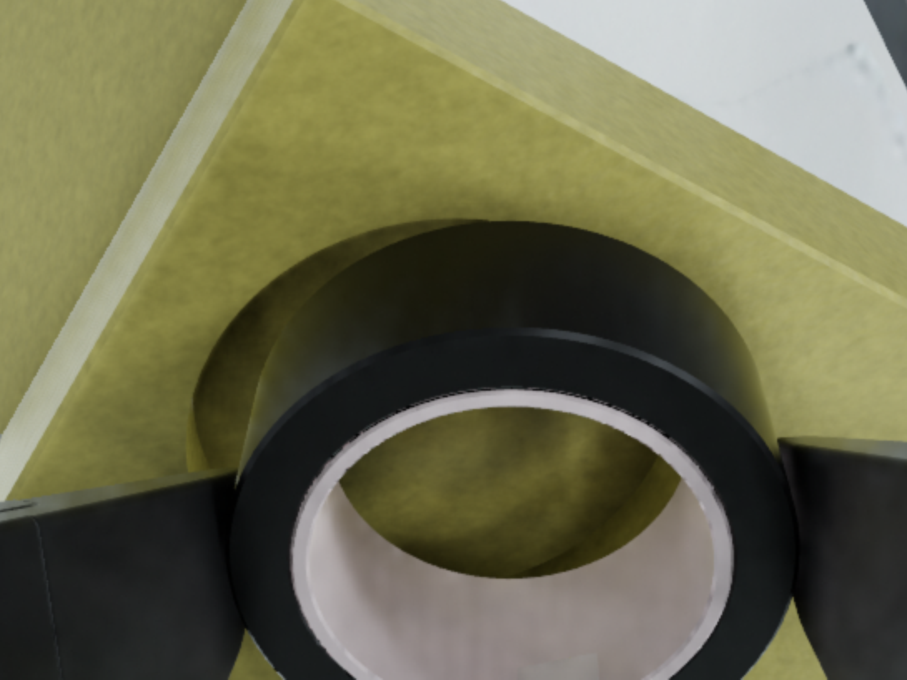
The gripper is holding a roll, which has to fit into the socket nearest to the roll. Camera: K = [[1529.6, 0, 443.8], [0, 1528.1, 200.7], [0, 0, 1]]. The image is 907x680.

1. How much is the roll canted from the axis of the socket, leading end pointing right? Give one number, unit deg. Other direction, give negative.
6
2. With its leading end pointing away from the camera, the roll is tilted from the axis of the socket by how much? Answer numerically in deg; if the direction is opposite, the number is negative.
-2
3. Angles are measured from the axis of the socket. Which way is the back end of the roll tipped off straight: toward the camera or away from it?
The back end is tipped away from the camera.
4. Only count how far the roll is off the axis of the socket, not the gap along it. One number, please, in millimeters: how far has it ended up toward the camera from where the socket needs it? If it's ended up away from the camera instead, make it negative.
+2 mm
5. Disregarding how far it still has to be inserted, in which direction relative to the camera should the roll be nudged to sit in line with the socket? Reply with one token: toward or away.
away
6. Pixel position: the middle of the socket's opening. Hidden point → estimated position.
(445, 448)
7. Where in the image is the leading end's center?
(508, 440)
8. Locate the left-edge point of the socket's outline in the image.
(192, 491)
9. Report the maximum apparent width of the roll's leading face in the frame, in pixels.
512 px
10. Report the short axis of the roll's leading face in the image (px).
411 px
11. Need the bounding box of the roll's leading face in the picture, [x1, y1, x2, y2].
[253, 217, 765, 630]
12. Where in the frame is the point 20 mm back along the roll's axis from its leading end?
(510, 570)
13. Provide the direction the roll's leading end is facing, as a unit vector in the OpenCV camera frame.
[0.03, -0.48, 0.88]
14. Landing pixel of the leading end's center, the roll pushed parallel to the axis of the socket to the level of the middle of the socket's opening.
(504, 419)
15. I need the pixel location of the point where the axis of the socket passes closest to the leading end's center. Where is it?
(448, 469)
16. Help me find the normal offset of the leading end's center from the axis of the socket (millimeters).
7 mm
